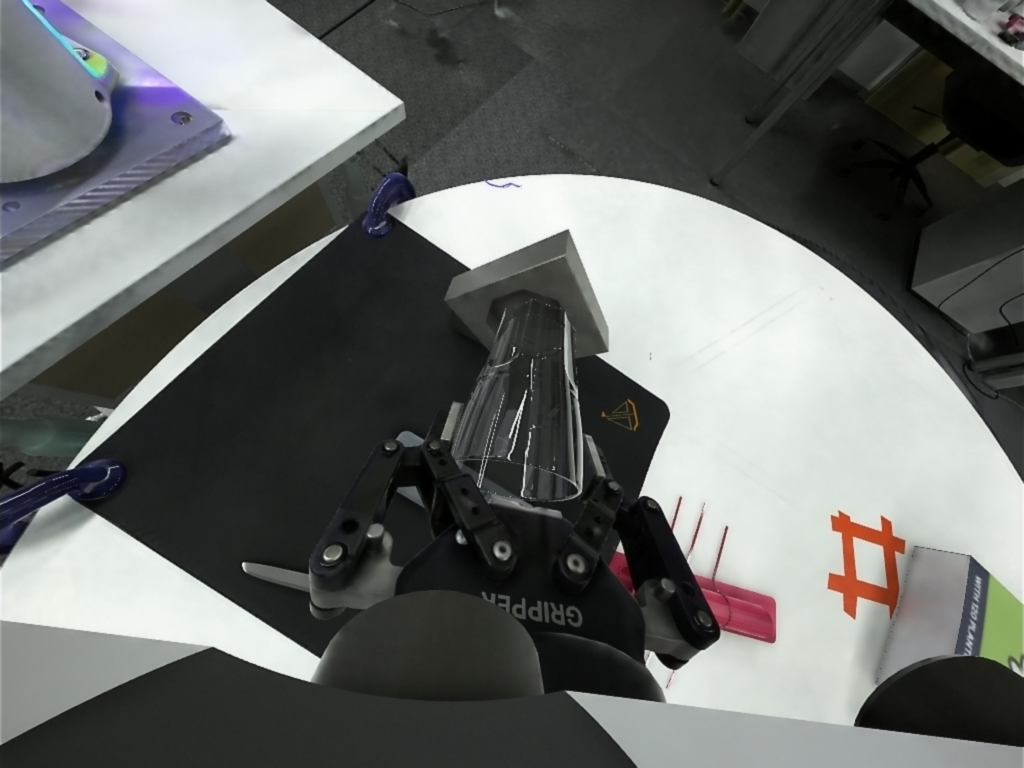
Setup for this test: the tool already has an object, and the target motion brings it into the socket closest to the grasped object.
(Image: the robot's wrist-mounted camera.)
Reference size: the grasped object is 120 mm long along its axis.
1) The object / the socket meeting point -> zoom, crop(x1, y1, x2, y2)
crop(390, 240, 720, 570)
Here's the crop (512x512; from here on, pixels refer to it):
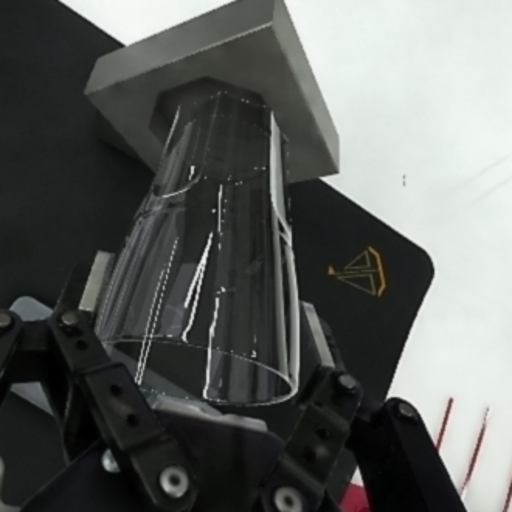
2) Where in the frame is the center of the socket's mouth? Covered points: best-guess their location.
(212, 129)
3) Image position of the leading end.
(227, 137)
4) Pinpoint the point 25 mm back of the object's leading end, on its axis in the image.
(220, 175)
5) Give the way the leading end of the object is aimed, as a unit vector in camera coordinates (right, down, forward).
[0.17, -0.83, 0.53]
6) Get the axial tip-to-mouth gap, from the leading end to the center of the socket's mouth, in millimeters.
0.6 mm
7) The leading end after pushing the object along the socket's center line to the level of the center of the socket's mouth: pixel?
(227, 136)
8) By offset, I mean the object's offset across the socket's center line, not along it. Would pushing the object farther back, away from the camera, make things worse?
Yes
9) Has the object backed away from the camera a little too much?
Yes
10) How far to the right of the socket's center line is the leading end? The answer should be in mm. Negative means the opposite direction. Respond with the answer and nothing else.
+7.7
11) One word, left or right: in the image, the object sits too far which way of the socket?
right
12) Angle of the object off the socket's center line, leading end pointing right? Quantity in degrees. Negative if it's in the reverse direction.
+0.2
